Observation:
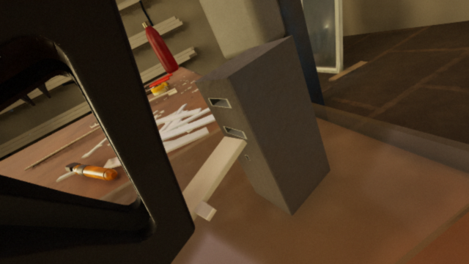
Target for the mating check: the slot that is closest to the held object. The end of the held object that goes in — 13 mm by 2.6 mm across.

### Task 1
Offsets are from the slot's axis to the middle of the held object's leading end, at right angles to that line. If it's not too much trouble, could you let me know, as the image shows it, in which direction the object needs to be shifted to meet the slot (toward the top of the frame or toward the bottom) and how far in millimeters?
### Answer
Toward the top of the frame, 3 mm
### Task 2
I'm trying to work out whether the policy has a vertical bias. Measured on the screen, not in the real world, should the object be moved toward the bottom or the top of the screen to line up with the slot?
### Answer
Top
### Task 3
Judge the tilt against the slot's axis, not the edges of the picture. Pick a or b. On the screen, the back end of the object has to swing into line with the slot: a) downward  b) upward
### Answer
b
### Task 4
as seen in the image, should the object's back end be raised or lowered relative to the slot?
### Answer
it should be raised.
